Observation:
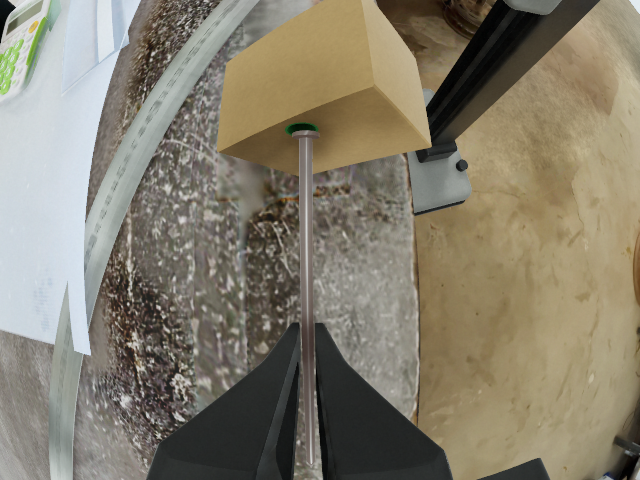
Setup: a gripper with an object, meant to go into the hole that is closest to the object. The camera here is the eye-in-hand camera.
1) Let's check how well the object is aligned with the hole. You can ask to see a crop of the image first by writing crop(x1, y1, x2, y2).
crop(220, 100, 350, 230)
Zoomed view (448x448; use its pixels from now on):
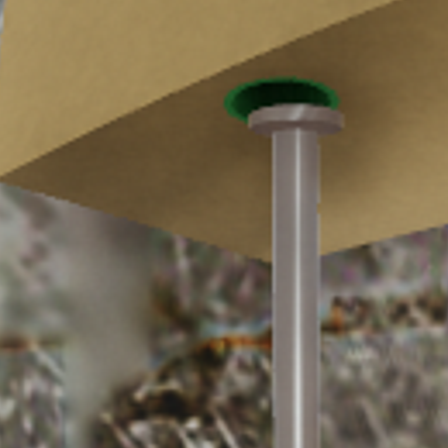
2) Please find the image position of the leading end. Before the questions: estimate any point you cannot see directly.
(295, 105)
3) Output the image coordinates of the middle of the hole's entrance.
(281, 103)
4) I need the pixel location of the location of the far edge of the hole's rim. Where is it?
(281, 124)
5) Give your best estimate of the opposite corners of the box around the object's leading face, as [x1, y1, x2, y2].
[249, 95, 342, 115]
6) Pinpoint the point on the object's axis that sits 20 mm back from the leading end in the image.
(296, 296)
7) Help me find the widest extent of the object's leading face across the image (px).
93
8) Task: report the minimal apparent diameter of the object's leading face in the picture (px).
20
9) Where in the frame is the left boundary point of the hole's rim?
(230, 104)
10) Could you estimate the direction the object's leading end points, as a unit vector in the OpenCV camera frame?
[0.00, -0.99, -0.14]
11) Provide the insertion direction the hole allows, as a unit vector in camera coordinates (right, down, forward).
[-0.03, -1.00, 0.08]
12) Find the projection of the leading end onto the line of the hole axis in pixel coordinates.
(281, 113)
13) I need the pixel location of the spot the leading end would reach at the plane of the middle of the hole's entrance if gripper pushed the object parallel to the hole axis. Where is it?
(295, 95)
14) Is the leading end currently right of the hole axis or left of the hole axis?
Right
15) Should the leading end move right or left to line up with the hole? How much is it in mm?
1.5 mm left
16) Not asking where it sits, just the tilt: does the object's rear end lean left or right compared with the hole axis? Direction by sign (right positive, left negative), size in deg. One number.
-1
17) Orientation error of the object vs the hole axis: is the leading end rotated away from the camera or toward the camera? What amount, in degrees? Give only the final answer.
13° toward
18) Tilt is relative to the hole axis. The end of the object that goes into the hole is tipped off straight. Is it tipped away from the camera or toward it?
toward
